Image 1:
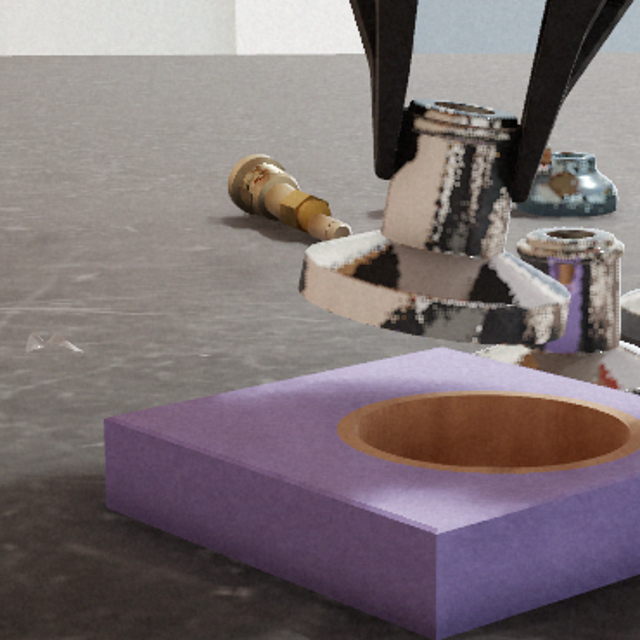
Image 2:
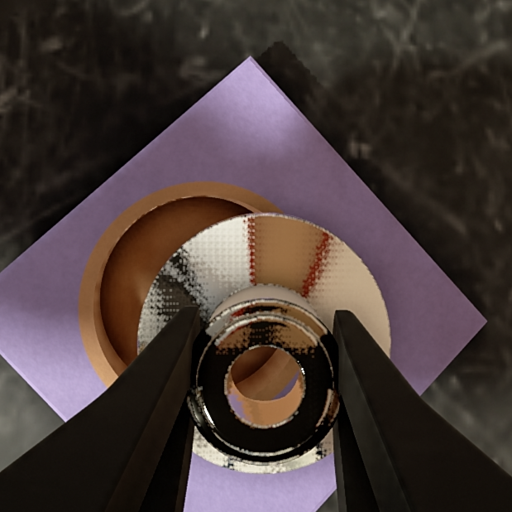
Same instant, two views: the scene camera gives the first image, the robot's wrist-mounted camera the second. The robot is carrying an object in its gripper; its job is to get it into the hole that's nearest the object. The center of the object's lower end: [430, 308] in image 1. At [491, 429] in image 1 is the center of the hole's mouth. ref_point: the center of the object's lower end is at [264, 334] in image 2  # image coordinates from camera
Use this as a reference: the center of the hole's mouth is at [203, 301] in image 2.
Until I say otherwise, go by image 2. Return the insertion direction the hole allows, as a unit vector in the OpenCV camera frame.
[-0.19, 0.09, 0.98]

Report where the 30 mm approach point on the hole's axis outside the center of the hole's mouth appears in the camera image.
[212, 321]

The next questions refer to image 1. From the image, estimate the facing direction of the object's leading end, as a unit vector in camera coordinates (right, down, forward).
[-0.15, 0.97, 0.19]

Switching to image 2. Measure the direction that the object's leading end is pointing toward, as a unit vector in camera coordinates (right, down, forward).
[-0.03, 0.10, 0.99]

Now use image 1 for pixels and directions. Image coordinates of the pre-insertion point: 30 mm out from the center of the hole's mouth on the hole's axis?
[492, 289]

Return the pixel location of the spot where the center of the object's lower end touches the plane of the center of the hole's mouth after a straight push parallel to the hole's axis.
[430, 423]

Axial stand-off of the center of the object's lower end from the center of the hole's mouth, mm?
24.9 mm

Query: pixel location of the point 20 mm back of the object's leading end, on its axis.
[446, 216]

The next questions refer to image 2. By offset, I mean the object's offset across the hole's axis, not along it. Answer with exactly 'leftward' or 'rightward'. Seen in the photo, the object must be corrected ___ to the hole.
leftward

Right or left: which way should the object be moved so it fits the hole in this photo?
left

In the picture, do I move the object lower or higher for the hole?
Move it higher in the picture.

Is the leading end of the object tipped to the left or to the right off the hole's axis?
right

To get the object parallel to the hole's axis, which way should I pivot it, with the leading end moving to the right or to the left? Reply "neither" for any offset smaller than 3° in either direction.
left

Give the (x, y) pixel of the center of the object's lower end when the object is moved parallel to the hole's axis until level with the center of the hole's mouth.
[250, 316]

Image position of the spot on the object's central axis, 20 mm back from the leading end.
[264, 354]
